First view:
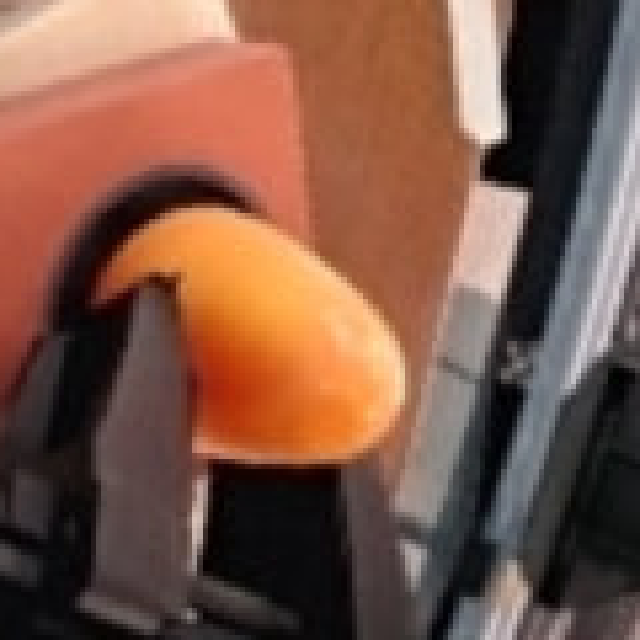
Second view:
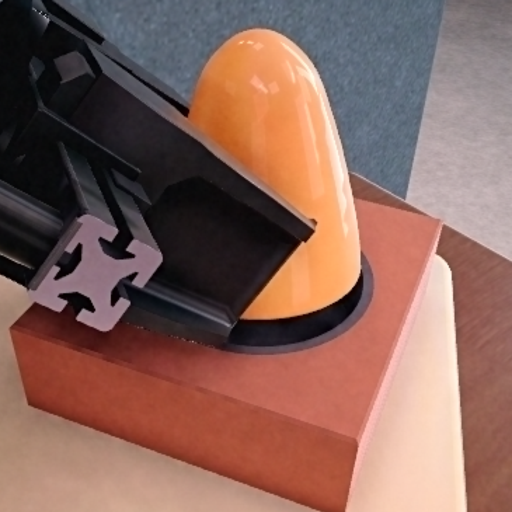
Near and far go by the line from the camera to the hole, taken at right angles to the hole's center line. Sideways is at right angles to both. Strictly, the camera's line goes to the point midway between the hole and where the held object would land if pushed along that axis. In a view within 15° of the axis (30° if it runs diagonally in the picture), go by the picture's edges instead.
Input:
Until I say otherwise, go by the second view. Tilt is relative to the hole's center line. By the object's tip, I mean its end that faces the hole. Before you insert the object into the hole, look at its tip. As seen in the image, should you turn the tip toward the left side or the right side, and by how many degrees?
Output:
The left side, 4 degrees

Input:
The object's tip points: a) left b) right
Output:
b

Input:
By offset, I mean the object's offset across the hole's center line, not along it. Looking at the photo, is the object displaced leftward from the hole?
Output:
No

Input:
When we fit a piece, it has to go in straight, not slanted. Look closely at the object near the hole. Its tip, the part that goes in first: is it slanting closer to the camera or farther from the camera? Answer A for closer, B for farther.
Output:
A

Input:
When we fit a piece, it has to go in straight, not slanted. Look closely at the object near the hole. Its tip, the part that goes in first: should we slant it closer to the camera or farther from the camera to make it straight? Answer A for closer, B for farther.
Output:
B

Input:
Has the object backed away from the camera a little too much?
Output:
No
